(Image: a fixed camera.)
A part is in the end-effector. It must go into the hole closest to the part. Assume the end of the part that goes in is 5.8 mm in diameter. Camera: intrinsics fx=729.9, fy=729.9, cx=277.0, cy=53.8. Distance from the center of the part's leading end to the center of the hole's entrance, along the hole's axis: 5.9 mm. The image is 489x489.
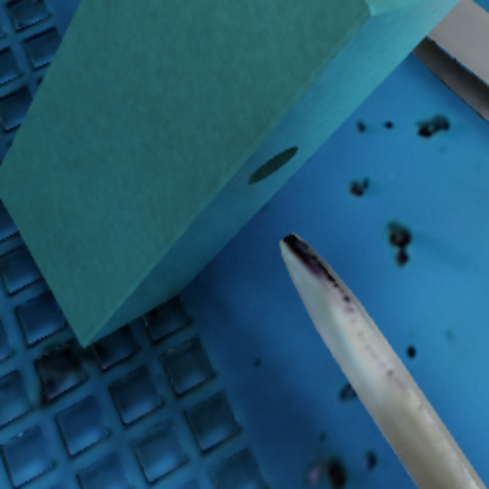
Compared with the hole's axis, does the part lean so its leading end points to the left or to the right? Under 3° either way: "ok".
ok
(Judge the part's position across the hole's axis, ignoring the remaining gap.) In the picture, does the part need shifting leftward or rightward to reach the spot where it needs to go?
It needs shifting rightward.
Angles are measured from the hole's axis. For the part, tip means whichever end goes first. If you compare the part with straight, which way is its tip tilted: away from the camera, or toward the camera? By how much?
Toward the camera, 7 degrees
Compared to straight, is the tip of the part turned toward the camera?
Yes
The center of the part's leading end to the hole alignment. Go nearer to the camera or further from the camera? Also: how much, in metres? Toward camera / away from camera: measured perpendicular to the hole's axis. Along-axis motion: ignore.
nearer, 0.0087 m
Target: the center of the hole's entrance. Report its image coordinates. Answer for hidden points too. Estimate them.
(273, 165)
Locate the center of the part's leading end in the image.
(285, 236)
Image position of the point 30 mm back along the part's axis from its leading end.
(442, 474)
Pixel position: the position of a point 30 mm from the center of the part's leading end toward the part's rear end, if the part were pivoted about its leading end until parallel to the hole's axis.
(453, 480)
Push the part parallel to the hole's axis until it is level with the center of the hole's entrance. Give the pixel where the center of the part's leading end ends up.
(257, 195)
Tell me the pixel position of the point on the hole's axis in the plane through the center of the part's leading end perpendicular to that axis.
(304, 210)
